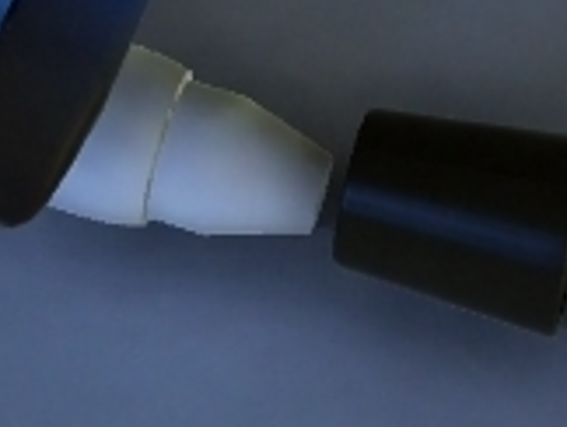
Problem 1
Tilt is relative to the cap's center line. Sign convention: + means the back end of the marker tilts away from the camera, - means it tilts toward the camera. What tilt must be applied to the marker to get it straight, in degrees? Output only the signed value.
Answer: +3
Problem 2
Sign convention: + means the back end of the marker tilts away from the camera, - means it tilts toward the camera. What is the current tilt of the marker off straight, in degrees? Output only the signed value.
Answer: -3
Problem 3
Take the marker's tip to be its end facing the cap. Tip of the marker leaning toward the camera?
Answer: No
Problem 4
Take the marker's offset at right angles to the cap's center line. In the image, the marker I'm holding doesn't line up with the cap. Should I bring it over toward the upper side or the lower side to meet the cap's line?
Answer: upper
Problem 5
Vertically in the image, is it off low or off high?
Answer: Low
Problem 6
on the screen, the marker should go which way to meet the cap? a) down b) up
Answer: b
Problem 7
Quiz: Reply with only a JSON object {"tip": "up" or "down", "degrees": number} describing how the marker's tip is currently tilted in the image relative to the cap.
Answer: {"tip": "down", "degrees": 3}
